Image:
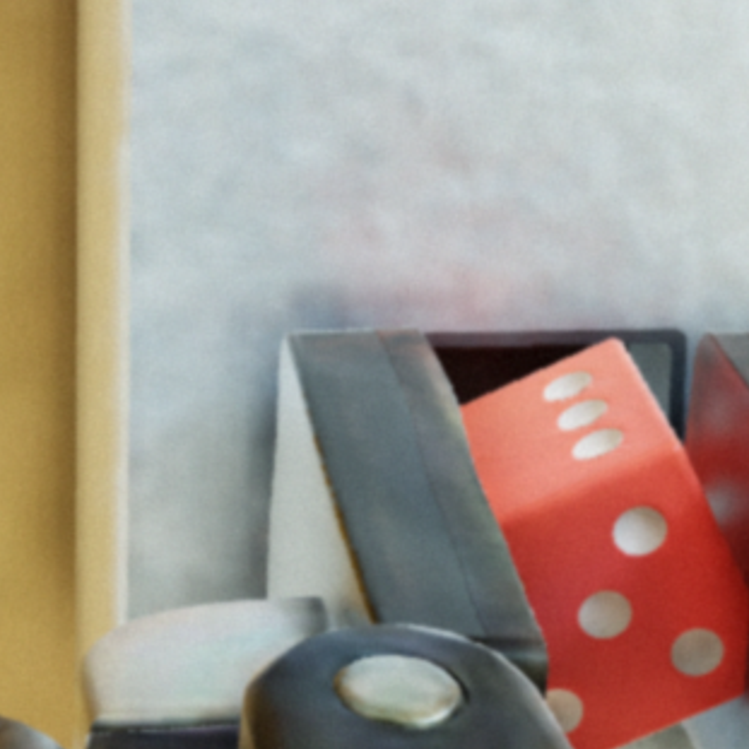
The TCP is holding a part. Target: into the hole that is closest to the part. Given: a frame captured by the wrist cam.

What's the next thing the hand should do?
Tilt the part's back end 8.7 degrees toward the top of the picture, pivoting on its leading end. Turn it 26.7 degrees clockwise, as seen from its back end. Then guide it straight in.
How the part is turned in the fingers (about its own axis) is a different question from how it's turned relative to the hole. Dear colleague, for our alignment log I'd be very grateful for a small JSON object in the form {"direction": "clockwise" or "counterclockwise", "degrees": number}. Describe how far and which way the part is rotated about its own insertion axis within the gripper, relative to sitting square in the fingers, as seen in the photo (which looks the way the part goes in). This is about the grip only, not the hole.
{"direction": "counterclockwise", "degrees": 26.2}
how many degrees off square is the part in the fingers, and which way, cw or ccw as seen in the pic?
26.2° ccw
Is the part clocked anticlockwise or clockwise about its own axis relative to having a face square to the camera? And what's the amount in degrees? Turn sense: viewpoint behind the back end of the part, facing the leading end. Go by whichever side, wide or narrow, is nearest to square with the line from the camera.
anticlockwise, 0.9 degrees
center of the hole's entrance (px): (522,484)
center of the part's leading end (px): (541,500)
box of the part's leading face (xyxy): [362, 331, 719, 662]
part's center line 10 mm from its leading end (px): (580,584)
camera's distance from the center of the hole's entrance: 17.4 cm
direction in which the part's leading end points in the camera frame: [0.03, -0.38, 0.93]
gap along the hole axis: 3 mm
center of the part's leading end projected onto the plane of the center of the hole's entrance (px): (528,485)
